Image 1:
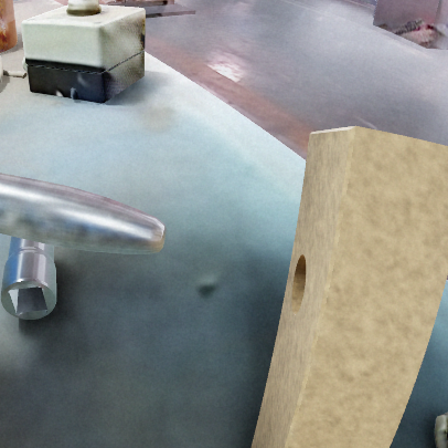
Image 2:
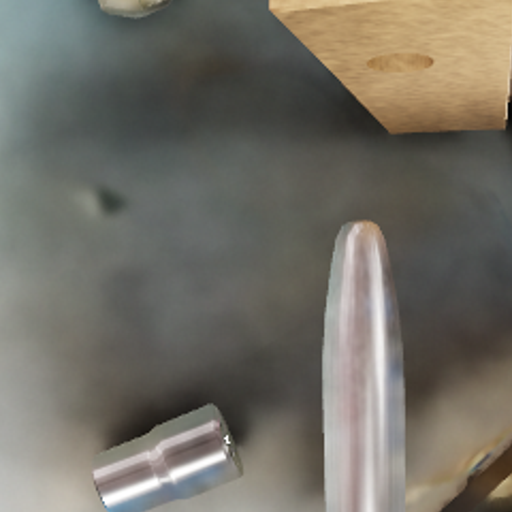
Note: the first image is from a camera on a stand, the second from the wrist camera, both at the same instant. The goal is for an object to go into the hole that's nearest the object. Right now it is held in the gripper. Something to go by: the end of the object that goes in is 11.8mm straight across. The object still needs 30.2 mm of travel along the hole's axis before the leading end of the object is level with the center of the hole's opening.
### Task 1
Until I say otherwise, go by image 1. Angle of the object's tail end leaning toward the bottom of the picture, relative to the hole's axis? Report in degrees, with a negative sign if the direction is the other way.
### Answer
-5.3

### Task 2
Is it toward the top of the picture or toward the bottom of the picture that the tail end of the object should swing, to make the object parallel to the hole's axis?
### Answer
down

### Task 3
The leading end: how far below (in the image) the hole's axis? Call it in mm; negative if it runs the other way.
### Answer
-6.2

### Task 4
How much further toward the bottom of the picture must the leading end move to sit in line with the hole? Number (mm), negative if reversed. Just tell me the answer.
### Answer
6.2

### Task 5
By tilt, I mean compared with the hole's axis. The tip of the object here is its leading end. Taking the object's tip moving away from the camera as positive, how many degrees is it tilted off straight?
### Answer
2.3°

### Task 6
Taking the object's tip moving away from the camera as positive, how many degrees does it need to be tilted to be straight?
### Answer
-2.3°

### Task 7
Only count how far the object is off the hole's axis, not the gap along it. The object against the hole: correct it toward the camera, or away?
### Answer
toward the camera

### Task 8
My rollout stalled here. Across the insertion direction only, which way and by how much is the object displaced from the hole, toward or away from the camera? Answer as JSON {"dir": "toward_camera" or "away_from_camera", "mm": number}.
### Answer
{"dir": "away_from_camera", "mm": 6.4}
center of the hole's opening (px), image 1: x=298, y=284
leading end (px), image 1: x=164, y=238
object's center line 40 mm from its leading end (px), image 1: x=5, y=204
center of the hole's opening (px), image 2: x=400, y=63
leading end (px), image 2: x=359, y=222
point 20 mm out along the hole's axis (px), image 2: x=404, y=167
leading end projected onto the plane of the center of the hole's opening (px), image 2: x=355, y=60
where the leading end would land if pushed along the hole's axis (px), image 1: x=296, y=255

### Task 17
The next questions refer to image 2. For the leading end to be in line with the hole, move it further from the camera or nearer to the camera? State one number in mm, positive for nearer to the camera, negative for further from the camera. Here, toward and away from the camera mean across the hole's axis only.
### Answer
-3.0

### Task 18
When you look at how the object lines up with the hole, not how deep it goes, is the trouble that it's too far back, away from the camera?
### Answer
No
